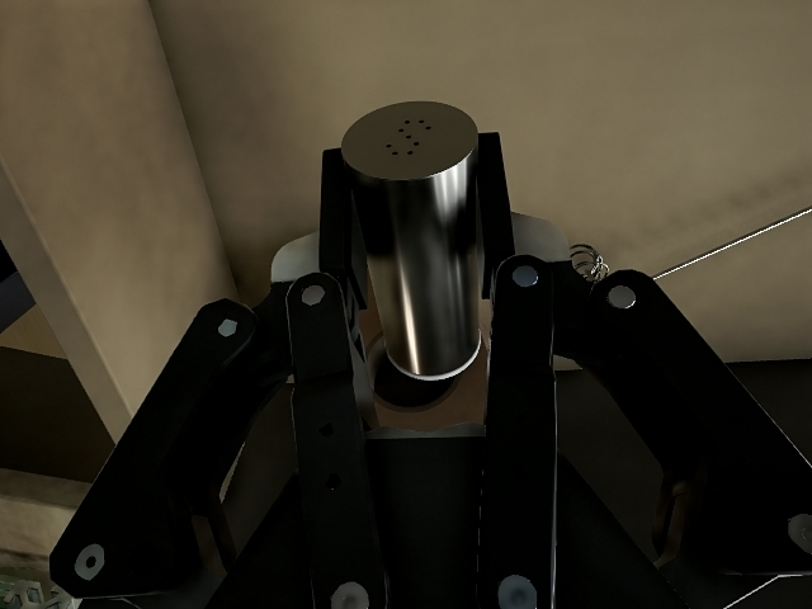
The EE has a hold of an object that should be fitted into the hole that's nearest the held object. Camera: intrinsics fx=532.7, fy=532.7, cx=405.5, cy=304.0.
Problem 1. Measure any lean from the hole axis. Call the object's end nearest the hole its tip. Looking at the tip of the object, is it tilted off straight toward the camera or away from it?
Toward
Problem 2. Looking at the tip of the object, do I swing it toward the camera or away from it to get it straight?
Away
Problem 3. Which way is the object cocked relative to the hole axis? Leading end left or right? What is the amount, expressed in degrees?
Left, 2 degrees
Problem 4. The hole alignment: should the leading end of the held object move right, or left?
Left
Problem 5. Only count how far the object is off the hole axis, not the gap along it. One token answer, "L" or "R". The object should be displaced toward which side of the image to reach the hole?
L
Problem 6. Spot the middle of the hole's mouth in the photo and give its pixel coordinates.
(411, 364)
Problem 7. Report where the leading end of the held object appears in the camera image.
(432, 340)
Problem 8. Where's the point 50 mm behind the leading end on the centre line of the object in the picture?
(419, 233)
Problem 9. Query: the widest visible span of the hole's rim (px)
92 px
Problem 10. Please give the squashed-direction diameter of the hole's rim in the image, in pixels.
81 px
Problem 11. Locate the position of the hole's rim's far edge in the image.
(403, 325)
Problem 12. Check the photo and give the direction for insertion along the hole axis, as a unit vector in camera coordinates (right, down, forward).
[0.12, 0.54, 0.83]
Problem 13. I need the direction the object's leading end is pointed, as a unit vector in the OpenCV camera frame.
[0.11, 0.64, 0.76]
